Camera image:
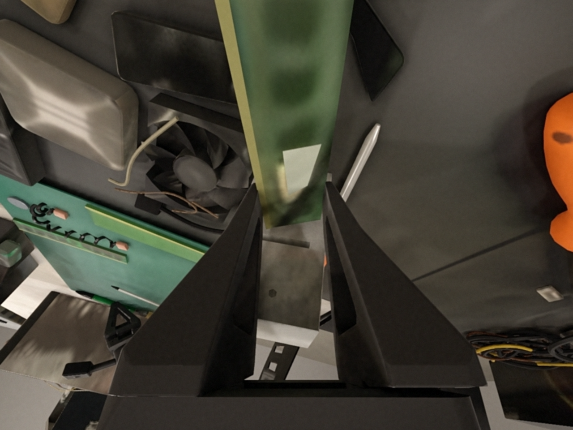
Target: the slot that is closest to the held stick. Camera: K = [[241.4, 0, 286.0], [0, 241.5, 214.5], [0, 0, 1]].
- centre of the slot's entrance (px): x=283, y=240
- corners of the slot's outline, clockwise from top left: x=258, y=232, x=310, y=242, x=309, y=248, x=256, y=239
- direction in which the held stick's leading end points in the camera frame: [0.04, 0.54, 0.84]
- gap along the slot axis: 14.6 mm
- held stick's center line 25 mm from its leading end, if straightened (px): x=297, y=189
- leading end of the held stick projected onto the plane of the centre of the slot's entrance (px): x=290, y=236
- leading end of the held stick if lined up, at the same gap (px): x=285, y=226
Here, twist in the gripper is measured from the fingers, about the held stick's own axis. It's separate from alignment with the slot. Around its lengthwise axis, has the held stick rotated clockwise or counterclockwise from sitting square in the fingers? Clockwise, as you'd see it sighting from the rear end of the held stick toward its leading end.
counterclockwise
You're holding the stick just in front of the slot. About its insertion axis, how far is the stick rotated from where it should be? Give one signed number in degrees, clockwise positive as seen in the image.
-20°
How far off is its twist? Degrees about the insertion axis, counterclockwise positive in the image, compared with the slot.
+20
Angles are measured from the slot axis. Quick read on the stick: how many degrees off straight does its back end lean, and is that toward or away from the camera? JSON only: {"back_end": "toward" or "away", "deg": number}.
{"back_end": "toward", "deg": 6}
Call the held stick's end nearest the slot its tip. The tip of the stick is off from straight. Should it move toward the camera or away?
toward
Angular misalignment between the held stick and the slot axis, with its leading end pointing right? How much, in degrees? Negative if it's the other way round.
5
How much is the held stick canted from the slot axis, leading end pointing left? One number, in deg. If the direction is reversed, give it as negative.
-5
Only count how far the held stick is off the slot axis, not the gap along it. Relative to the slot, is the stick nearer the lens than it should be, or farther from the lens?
Farther
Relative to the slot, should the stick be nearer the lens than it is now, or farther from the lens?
Nearer
